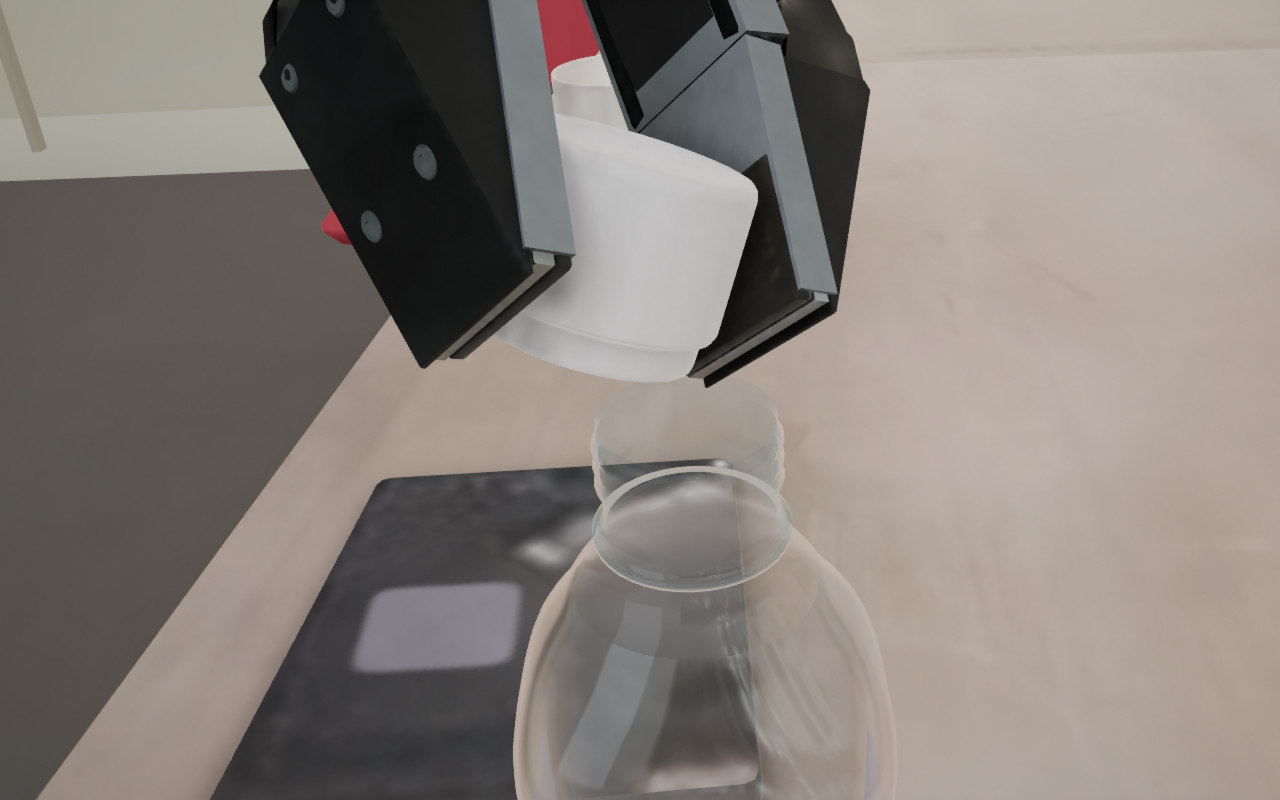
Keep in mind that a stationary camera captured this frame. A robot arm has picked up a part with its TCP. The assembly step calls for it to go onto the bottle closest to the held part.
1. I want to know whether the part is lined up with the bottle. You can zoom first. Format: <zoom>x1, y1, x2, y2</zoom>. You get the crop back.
<zoom>240, 60, 820, 640</zoom>
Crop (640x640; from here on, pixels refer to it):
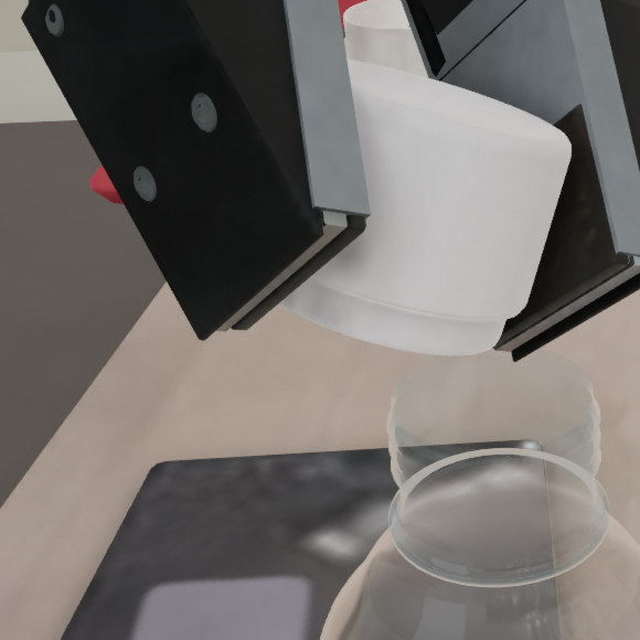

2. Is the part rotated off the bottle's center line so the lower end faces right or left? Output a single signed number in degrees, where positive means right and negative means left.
-20

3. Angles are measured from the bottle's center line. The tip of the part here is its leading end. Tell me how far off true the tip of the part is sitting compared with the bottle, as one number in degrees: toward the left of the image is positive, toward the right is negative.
20°

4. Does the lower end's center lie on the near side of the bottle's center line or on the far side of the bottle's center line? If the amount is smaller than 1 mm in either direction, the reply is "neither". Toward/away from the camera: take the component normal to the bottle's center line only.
near side

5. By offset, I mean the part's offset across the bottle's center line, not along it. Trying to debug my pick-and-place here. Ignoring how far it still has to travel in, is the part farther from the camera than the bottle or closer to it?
Closer

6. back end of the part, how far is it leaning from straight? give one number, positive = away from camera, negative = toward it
+10°

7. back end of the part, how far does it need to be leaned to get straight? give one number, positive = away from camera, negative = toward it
-10°
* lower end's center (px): [377, 304]
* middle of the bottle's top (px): [492, 407]
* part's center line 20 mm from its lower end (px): [425, 136]
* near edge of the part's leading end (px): [382, 347]
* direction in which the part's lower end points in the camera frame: [-0.28, 0.90, 0.32]
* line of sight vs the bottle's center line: 59°
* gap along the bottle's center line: 1.83 cm
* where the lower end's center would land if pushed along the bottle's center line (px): [391, 438]
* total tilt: 22°
